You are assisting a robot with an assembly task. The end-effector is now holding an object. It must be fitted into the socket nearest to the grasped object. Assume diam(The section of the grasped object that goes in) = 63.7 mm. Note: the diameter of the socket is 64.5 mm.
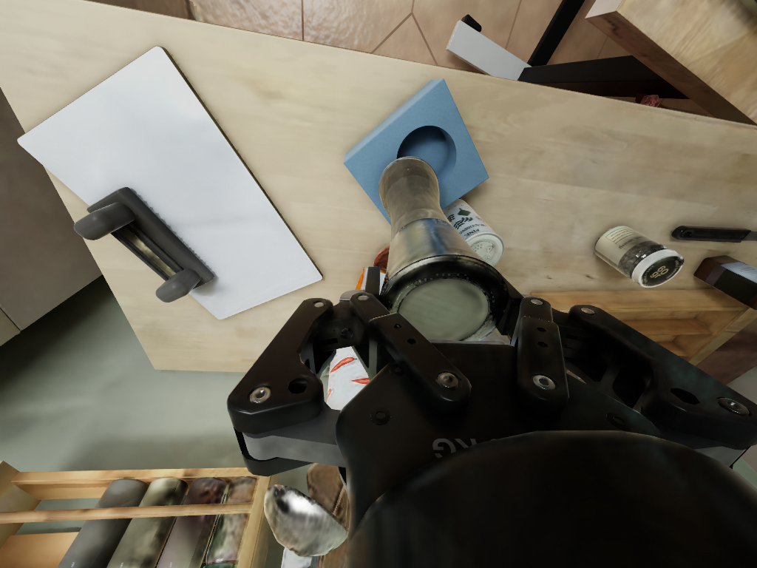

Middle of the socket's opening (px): (426, 160)
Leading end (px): (408, 188)
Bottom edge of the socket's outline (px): (423, 191)
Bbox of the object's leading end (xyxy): [378, 156, 438, 216]
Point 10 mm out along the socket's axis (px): (428, 162)
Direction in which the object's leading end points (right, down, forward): [0.01, -0.60, 0.80]
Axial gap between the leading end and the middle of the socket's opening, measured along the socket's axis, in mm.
Unclear from this far: roughly 0 to 21 mm. A closer look would settle it.
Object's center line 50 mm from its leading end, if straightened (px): (416, 205)
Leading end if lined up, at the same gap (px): (429, 163)
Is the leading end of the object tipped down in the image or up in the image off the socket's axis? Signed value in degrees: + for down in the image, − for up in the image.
-1
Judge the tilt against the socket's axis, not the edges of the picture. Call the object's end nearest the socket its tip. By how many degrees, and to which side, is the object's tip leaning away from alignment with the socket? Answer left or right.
4 degrees, right
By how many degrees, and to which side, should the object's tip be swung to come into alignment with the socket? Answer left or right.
4 degrees, left
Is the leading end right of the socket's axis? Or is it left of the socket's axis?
Left
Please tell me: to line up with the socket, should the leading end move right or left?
Right
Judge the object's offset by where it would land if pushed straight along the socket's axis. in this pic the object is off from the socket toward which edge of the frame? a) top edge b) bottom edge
b
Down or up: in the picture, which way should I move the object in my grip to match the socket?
up
